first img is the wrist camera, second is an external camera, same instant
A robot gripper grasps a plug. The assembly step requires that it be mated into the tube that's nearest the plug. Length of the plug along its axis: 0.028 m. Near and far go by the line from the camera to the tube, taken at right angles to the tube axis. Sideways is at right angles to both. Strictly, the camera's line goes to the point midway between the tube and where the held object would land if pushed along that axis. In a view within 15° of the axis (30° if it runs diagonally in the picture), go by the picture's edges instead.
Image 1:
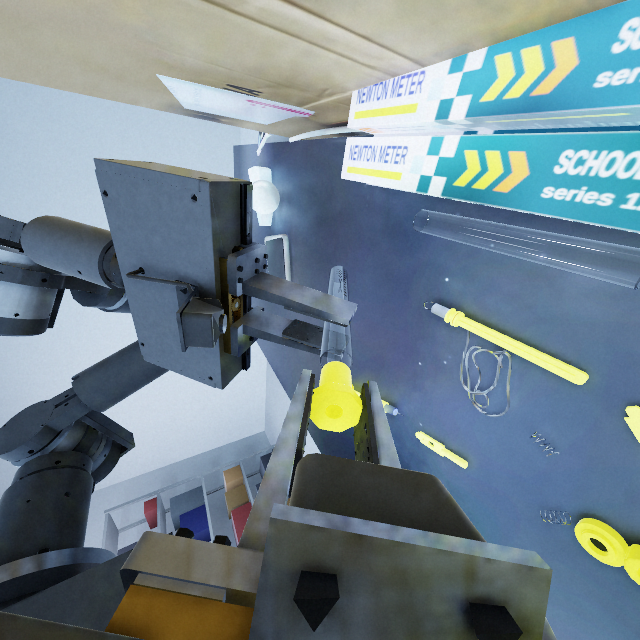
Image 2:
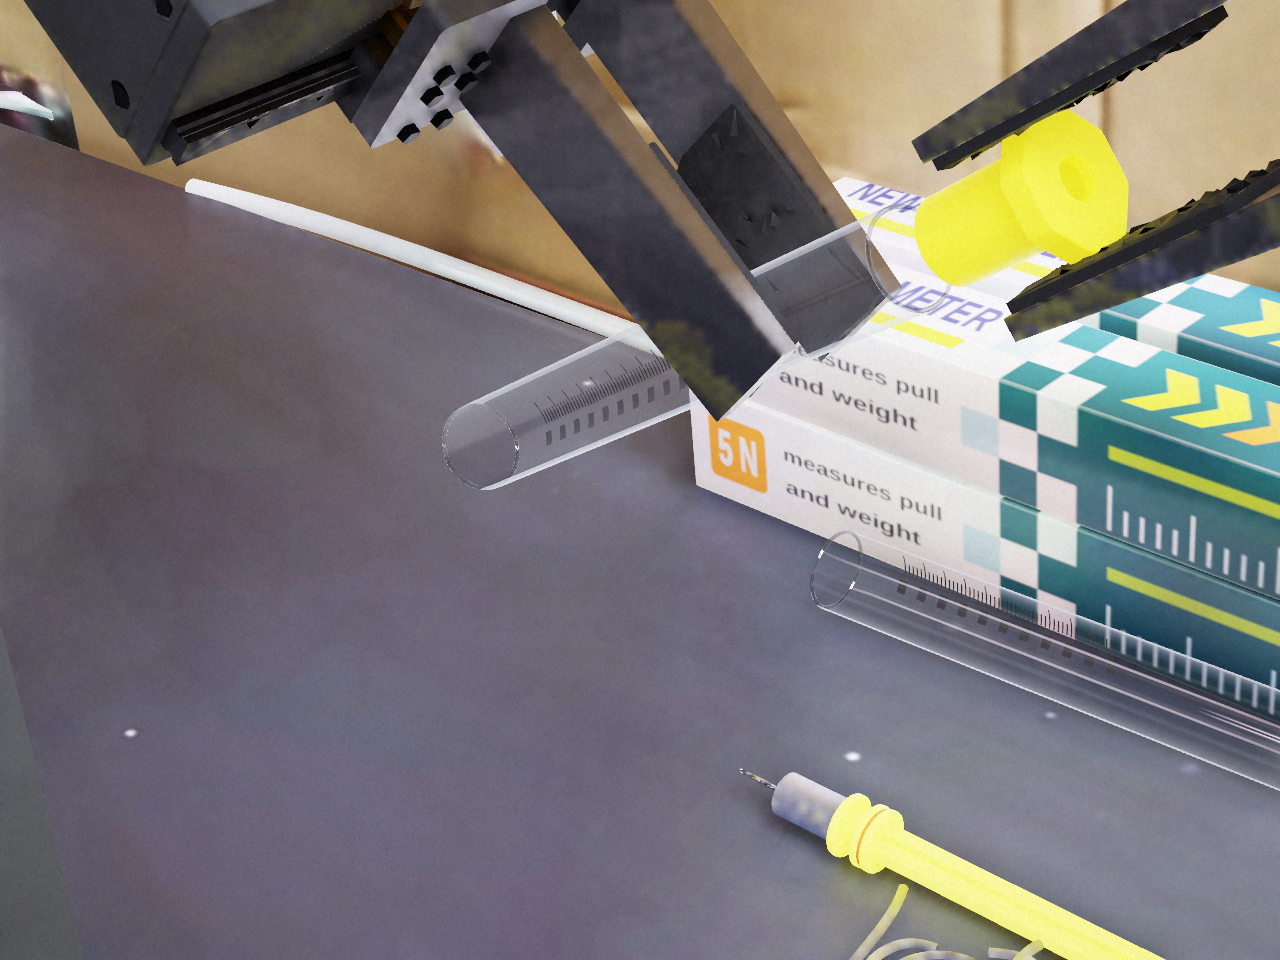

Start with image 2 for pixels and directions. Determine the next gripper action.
Tilt the plug's tail end 2.1° toward the bottom of the picture and 5.9° toward the viewer, pivoting on its leading end. Then slide it straight in.
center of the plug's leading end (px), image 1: (336, 373)
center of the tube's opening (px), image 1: (336, 362)
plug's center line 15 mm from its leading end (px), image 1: (335, 391)
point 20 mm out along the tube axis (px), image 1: (335, 387)
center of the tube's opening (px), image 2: (911, 257)
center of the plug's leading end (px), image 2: (948, 241)
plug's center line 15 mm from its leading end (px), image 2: (1014, 208)
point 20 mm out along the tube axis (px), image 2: (991, 222)
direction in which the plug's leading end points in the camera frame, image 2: [-0.61, 0.28, 0.74]
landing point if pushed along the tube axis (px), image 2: (911, 257)
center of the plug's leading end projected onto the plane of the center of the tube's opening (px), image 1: (336, 362)
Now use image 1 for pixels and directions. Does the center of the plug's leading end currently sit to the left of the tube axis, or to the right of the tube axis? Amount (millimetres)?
0.1 mm right
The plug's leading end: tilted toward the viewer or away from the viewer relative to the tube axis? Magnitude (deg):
6.3° away
